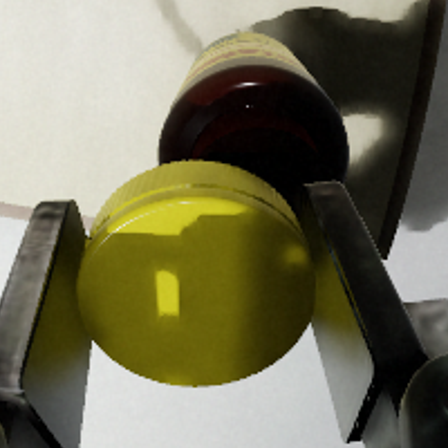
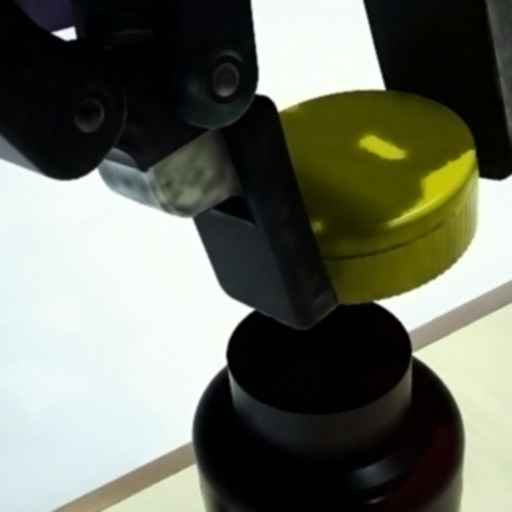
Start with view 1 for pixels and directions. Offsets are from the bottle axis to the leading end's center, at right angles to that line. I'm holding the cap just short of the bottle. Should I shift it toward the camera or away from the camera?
I should shift it toward the camera.
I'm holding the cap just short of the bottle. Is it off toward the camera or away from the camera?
It's off away from the camera.
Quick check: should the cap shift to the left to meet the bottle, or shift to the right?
It should shift to the right.
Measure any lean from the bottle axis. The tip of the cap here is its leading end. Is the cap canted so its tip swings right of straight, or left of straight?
Left
